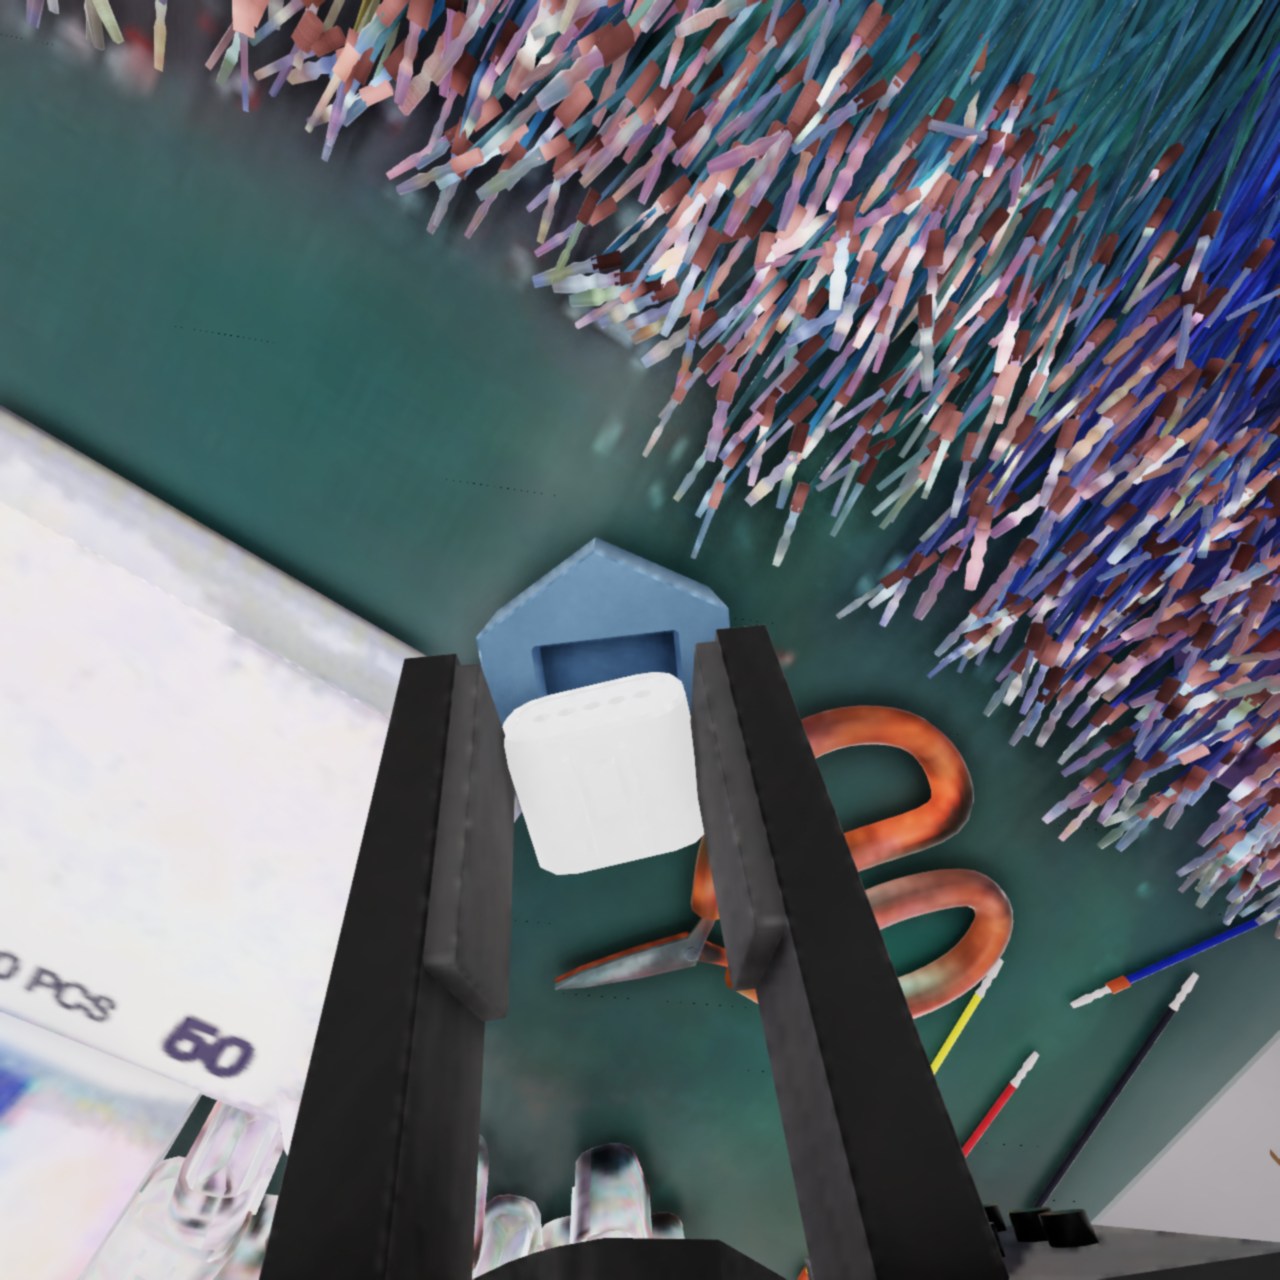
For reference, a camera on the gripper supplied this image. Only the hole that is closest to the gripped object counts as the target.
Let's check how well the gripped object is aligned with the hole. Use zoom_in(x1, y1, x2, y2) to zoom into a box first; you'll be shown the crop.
zoom_in(490, 580, 820, 910)
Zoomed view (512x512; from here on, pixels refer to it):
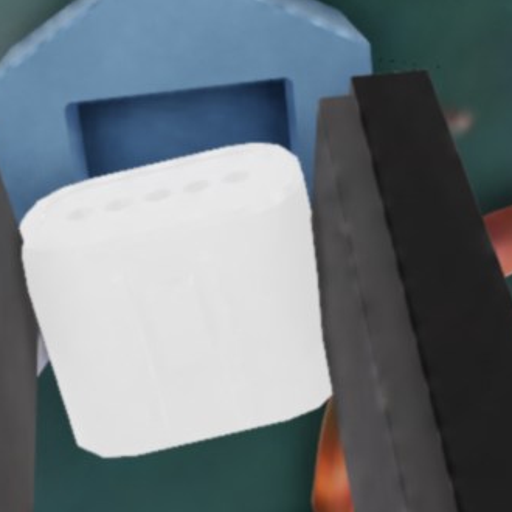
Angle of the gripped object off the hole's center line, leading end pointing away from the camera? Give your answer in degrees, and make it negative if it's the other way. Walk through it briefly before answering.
Leading end at (183, 252)
20 mm back along its center line: (184, 342)
If it were straight, that would be at (184, 339)
The difference has a component of 3.3 px further from the camera
At about 9.51 px/mm, that's 3.3 / 9.51 = 0.3 mm
Its back end leans asin(0.3 / 20) = 1° that way, so its leading end points nearer to the camera
Final answer: -1
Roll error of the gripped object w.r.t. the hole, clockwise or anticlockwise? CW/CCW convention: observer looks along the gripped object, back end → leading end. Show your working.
Across its leading end, its midline runs from (82, 276) to (283, 229)
Matched to the hole, that would run from (80, 265) to (285, 240)
So it's rolled about 7° anticlockwise
Final answer: anticlockwise
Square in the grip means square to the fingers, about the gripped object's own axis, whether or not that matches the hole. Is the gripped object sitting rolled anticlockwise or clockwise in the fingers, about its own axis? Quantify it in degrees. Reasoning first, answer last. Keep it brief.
Across its leading end, its midline runs from (82, 276) to (283, 229)
Square in the fingers, that would run from (79, 262) to (285, 242)
So it's rolled about 8° anticlockwise
Final answer: anticlockwise, 8 degrees
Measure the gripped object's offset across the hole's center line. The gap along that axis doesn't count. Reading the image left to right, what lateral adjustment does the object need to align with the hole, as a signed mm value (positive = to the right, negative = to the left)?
+0.9 mm
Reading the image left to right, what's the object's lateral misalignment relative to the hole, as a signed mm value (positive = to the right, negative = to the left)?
-0.9 mm
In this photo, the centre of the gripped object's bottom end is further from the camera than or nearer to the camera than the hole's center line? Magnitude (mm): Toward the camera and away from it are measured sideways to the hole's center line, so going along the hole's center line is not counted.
further, 2.3 mm
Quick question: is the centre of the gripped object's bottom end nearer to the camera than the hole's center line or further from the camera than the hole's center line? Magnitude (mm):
further, 2.3 mm
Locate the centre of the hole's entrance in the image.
(188, 174)
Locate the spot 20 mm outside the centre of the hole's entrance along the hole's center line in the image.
(190, 233)
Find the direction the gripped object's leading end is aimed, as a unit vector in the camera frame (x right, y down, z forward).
[-0.06, -0.27, 0.96]
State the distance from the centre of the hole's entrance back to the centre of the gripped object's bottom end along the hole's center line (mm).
20.2 mm
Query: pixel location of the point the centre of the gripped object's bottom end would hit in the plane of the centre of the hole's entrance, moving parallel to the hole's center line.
(182, 190)
